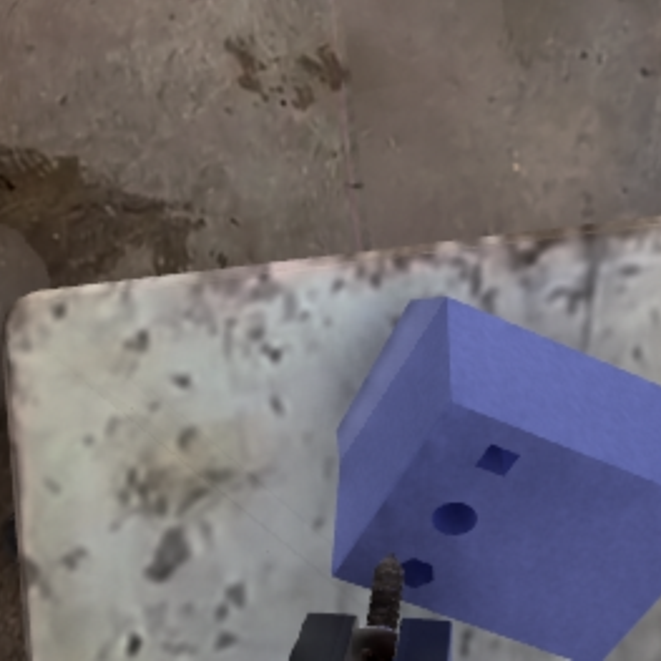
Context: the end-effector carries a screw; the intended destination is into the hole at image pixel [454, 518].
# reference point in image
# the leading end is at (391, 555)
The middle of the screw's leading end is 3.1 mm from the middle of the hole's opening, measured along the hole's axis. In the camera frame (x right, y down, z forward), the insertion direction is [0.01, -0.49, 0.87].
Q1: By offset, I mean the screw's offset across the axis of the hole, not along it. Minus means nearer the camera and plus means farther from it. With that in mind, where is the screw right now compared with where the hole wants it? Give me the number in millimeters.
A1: +4 mm
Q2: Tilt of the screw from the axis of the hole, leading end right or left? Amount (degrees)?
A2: Right, 6°
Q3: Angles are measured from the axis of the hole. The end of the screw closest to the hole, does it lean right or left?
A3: It leans right.
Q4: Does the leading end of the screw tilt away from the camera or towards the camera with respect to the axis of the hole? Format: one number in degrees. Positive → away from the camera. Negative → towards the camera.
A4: -4
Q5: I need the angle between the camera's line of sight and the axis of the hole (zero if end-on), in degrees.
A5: 47°
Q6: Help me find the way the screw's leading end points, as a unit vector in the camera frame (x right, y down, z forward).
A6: [0.12, -0.55, 0.83]
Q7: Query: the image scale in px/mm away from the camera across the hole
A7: 5.1
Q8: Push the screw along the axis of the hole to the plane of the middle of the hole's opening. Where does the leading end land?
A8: (391, 537)
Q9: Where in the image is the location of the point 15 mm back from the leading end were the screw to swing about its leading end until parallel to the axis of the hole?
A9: (389, 647)
